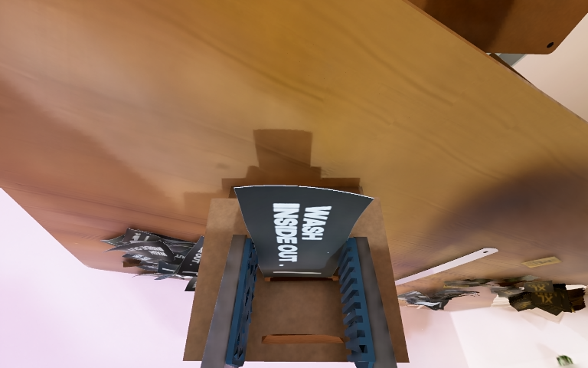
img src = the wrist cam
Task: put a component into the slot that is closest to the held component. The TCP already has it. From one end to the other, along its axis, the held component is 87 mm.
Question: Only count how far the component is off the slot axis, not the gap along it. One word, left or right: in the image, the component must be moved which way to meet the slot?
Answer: right
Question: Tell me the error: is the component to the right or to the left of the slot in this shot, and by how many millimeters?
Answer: To the left, 2.3 millimeters
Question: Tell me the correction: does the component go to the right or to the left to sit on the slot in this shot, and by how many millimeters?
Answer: To the right, 2.3 millimeters
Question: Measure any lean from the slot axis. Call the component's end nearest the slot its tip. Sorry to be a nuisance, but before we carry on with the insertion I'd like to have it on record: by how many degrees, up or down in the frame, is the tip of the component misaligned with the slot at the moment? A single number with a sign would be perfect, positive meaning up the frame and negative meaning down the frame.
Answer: -12°
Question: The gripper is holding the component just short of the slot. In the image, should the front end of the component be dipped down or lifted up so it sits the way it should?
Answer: up
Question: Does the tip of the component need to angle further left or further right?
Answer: Further right
